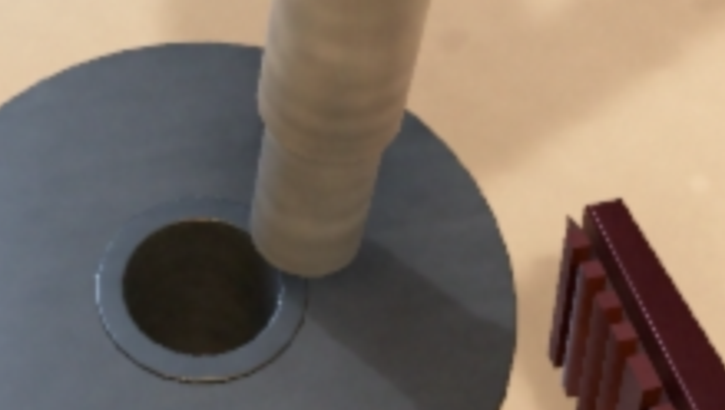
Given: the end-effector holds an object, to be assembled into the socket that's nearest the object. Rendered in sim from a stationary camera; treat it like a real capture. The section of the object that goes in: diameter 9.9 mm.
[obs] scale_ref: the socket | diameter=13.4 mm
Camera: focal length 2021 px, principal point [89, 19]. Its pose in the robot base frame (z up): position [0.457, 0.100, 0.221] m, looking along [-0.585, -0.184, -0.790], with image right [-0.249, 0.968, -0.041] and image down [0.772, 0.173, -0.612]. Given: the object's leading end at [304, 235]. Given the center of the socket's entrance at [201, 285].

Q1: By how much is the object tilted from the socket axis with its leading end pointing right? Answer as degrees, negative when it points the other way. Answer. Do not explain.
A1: -4

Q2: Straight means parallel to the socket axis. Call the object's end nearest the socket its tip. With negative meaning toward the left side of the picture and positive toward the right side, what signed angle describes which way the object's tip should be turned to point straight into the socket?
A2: +4°

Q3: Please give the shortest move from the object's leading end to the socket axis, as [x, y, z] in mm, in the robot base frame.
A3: [6.3, -8.0, 0.0]

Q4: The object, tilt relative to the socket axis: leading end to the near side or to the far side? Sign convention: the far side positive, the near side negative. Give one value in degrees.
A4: -3

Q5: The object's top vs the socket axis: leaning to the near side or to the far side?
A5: Far side

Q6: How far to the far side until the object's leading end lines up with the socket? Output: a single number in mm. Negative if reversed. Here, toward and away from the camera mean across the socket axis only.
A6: -4.9

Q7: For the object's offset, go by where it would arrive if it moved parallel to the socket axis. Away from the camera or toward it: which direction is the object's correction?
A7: Toward the camera.

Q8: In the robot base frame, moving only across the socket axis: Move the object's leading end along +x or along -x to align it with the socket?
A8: +x

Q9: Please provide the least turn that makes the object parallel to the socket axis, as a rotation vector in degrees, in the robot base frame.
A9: [3, 4, 0]

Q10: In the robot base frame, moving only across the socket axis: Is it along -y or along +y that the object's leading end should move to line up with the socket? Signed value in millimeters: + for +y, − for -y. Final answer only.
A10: -8.0

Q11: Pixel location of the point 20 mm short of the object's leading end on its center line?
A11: [331, 96]

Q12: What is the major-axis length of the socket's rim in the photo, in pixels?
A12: 156

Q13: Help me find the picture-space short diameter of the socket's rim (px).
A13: 134

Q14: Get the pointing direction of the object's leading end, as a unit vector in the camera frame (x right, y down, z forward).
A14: [-0.03, 0.65, 0.76]

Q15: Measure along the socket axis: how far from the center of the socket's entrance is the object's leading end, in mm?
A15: 1.5 mm

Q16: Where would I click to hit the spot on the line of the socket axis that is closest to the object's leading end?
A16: [201, 277]

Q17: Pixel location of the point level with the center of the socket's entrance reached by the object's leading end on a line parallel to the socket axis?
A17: [304, 244]
